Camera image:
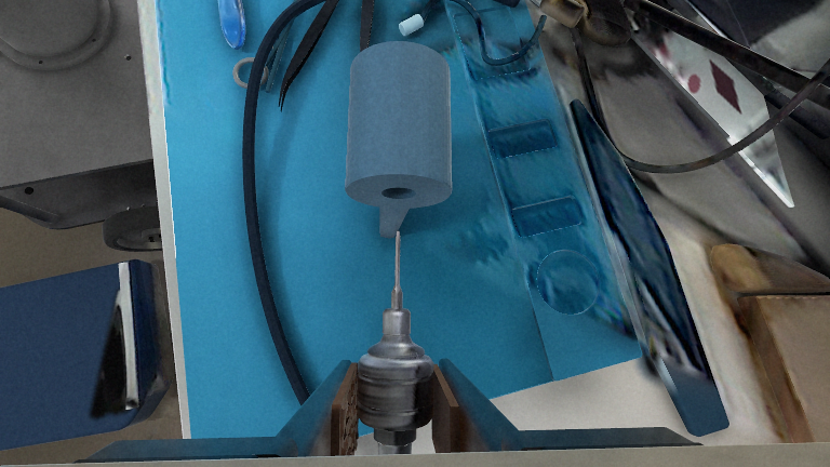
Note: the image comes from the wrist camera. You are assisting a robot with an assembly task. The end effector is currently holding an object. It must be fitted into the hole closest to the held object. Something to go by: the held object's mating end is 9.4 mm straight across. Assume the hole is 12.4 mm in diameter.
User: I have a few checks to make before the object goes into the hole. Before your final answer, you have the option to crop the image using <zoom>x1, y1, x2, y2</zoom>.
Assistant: <zoom>260, 150, 480, 370</zoom>
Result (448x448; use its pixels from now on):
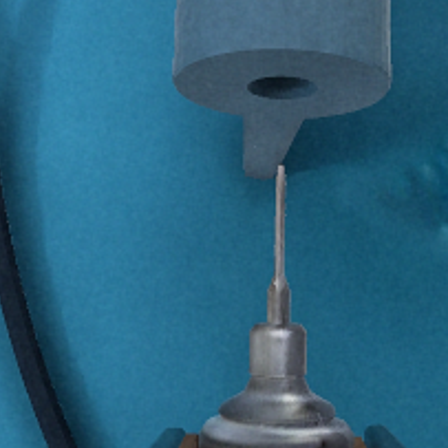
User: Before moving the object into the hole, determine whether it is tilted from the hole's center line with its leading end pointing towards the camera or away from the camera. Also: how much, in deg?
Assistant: Towards, 8 degrees
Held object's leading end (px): [281, 163]
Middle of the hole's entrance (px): [282, 88]
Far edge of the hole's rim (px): [282, 99]
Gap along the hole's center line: 14.3 mm
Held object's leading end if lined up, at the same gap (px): [281, 168]
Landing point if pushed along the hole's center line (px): [282, 82]
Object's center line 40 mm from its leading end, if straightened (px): [277, 413]
